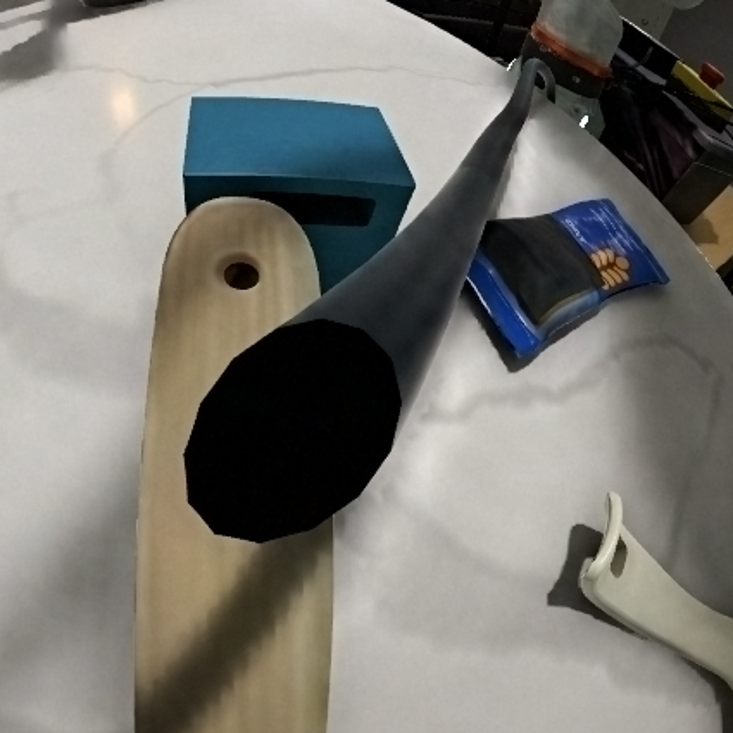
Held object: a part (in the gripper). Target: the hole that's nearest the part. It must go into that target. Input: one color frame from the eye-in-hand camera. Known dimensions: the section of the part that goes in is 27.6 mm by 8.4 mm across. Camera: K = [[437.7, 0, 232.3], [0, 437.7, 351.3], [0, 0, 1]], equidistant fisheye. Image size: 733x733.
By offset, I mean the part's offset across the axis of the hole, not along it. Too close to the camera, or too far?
Too close.
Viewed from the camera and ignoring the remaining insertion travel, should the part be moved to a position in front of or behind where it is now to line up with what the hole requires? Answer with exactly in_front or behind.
behind
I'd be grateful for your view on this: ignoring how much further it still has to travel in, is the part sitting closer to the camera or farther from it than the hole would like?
closer
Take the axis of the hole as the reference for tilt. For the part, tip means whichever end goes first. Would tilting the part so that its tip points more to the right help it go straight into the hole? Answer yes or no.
no
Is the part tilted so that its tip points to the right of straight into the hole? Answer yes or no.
yes
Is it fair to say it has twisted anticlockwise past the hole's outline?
No
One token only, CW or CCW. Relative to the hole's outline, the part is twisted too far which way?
CW
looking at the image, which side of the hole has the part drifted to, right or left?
left
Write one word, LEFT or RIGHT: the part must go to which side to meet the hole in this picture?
RIGHT
